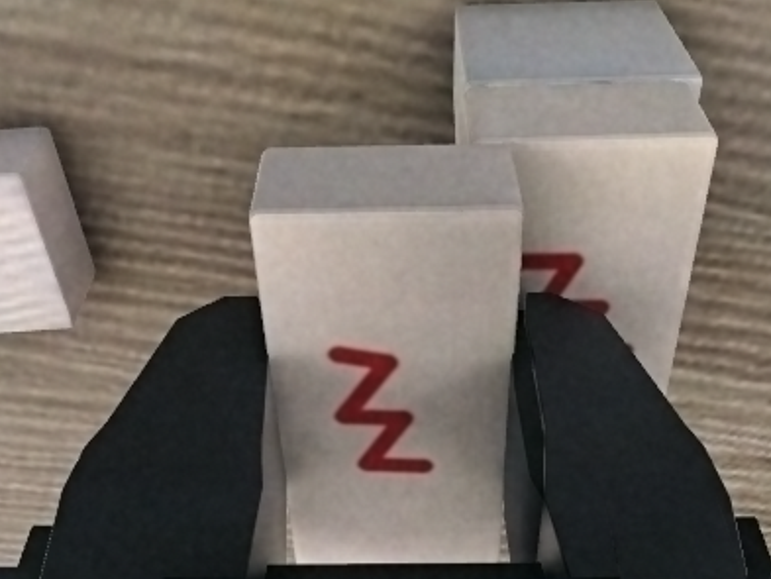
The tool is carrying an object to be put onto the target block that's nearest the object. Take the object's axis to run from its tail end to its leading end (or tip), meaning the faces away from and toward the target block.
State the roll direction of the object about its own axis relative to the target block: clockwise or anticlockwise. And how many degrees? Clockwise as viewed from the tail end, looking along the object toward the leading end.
0.1° clockwise

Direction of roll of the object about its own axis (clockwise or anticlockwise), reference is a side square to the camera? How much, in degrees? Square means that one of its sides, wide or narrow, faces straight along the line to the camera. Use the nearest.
0.9° anticlockwise

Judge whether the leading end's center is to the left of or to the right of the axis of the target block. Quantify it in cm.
2.42 cm left

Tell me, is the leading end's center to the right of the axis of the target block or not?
no
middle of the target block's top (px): (572, 340)
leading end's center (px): (391, 343)
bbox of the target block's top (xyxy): [458, 132, 726, 493]
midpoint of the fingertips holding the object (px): (391, 357)
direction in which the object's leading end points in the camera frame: [0.02, -0.62, 0.78]
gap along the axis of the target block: 0.07 cm
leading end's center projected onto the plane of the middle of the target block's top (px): (391, 340)
